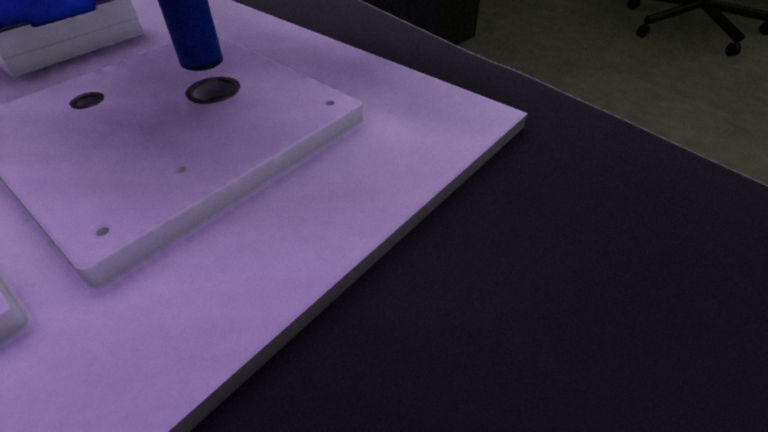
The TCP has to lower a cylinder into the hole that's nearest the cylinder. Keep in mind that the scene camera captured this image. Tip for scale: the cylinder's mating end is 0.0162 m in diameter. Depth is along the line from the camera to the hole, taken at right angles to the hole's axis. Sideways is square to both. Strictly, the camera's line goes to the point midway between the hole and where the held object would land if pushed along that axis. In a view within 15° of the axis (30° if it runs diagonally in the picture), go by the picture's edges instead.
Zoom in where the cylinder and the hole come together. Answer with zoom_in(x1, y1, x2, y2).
zoom_in(120, 0, 270, 150)
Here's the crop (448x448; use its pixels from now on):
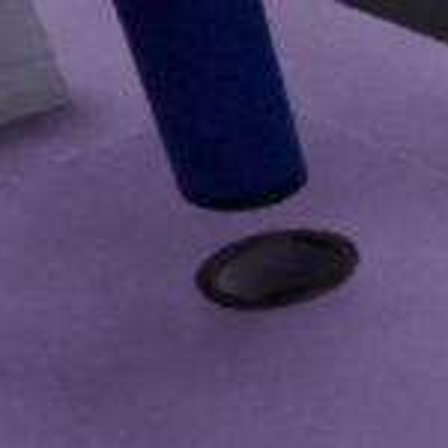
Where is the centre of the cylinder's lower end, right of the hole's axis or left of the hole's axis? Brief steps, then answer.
Leading end at [245, 184], hole at [278, 266]
Gap along the axis ≈ 12.7 mm
Pushed straight in, it lands at [273, 272]
Its miss has a component of 6.3 px left
Scale that way ≈ 7.57 px/mm
Offset = 6.3 / 7.57 = 0.8 mm
Answer: left
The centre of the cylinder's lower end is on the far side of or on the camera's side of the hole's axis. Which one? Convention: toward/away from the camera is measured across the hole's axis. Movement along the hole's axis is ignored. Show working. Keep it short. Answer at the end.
Leading end at [245, 184], hole at [278, 266]
Gap along the axis ≈ 12.7 mm
Pushed straight in, it lands at [273, 272]
Its miss has a component of 4.7 px towards the camera
Scale that way ≈ 3.49 px/mm
Offset = 4.7 / 3.49 = 1.3 mm
Answer: camera's side
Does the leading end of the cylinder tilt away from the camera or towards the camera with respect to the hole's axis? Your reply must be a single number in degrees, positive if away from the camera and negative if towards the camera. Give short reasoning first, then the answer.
Leading end at [245, 184]
20 mm back along its center line: [196, 24]
If it were straight, that would be at [193, 24]
The difference has a component of 0.6 px towards the camera
At about 2.94 px/mm, that's 0.6 / 2.94 = 0.2 mm
Its rear end leans asin(0.2 / 20) = 1° that way, so its leading end points away from the camera
Answer: 1
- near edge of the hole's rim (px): [288, 296]
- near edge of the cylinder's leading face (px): [253, 211]
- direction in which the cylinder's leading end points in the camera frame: [-0.01, 0.70, 0.71]
